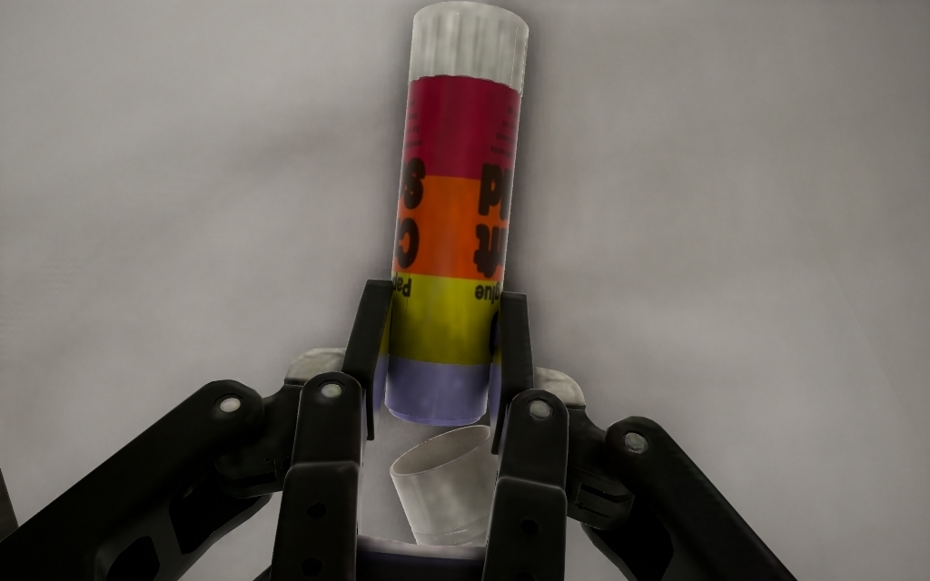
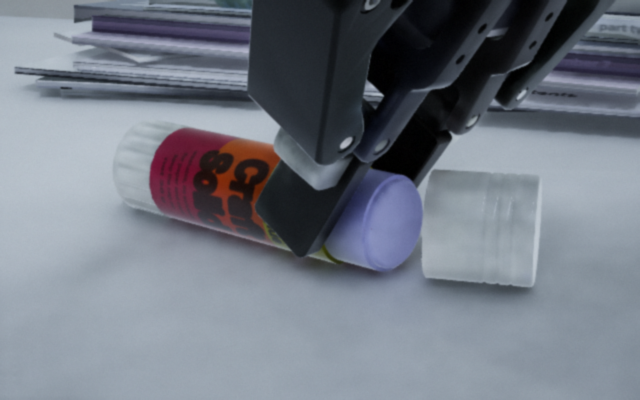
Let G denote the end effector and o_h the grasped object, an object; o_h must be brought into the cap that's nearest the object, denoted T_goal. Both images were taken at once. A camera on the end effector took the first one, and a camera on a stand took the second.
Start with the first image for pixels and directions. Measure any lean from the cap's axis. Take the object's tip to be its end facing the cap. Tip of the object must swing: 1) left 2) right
2
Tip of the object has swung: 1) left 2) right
1
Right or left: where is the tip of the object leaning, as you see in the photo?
left
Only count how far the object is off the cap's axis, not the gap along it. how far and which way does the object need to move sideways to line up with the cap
2 mm left
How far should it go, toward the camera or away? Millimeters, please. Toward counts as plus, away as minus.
+1 mm
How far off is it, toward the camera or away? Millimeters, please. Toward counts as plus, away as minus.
-1 mm
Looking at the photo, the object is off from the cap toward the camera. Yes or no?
No
